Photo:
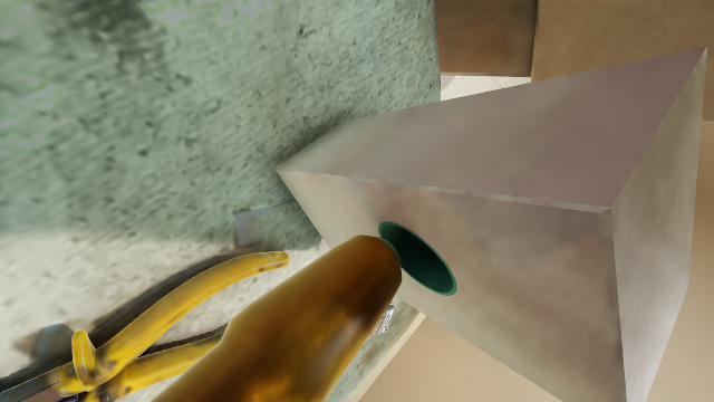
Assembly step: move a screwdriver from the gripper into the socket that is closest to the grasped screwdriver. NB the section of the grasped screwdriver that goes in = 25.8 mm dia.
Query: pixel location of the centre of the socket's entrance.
x=413, y=259
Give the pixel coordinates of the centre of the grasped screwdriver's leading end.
x=385, y=251
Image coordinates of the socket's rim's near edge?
x=428, y=246
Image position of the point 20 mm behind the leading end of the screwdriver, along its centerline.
x=337, y=298
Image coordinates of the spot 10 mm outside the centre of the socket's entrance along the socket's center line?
x=391, y=283
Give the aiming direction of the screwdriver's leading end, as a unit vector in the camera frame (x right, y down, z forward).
[0.67, -0.50, 0.55]
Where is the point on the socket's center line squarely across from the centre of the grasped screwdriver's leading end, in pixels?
x=403, y=270
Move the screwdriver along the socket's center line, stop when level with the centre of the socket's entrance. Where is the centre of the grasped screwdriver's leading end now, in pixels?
x=395, y=240
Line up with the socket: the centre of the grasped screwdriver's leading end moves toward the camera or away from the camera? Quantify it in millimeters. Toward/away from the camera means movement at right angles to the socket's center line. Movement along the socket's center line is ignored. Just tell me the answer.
0.5 mm away
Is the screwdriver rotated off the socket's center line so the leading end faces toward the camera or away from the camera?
Away
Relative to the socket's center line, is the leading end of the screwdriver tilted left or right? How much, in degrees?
0.0°
